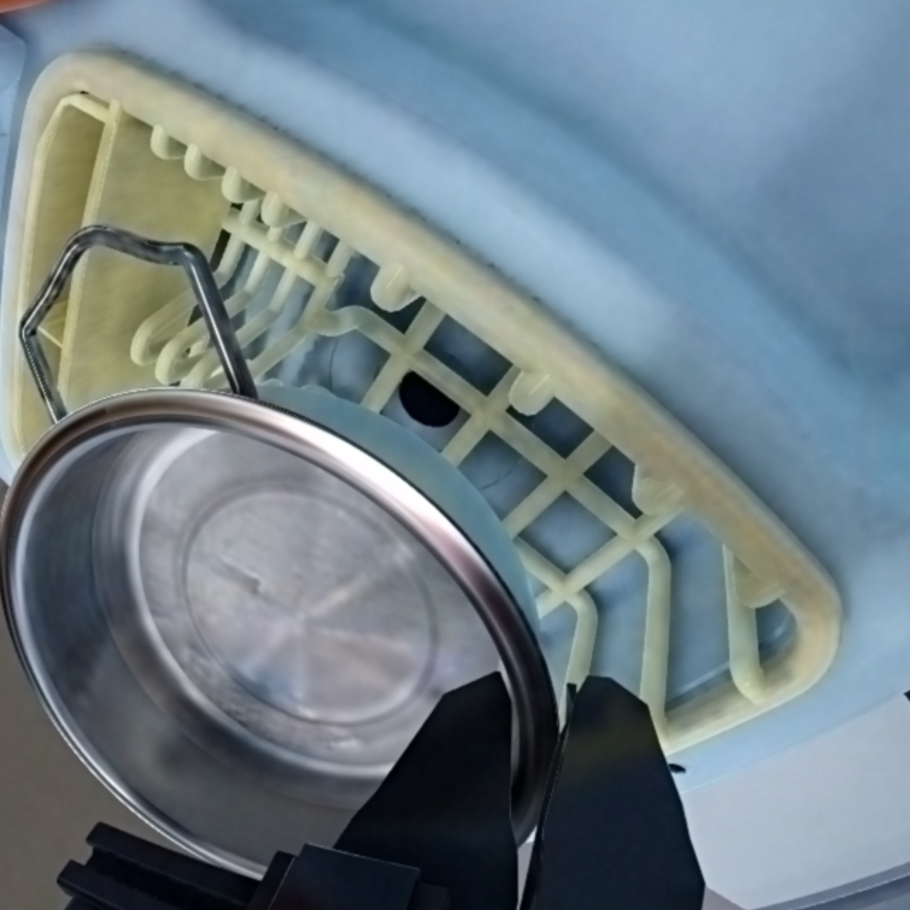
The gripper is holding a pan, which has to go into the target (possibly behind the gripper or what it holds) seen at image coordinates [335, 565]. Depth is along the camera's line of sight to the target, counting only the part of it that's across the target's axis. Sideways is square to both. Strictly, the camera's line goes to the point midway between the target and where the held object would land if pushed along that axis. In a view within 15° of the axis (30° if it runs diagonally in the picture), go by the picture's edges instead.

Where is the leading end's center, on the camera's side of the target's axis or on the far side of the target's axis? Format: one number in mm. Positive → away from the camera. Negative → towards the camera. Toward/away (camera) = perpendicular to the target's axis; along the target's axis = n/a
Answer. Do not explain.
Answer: 1
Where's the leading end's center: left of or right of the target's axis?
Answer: Right
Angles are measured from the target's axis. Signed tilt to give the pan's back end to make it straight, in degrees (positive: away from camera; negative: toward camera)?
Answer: +15°
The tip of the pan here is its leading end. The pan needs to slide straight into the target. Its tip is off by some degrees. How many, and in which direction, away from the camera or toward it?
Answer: 15 degrees, away from the camera.
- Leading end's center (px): [301, 616]
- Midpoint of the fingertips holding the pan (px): [532, 717]
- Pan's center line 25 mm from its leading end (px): [237, 695]
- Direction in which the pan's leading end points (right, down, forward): [0.33, -0.40, 0.86]
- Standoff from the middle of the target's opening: 15 mm
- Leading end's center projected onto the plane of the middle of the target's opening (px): [336, 568]
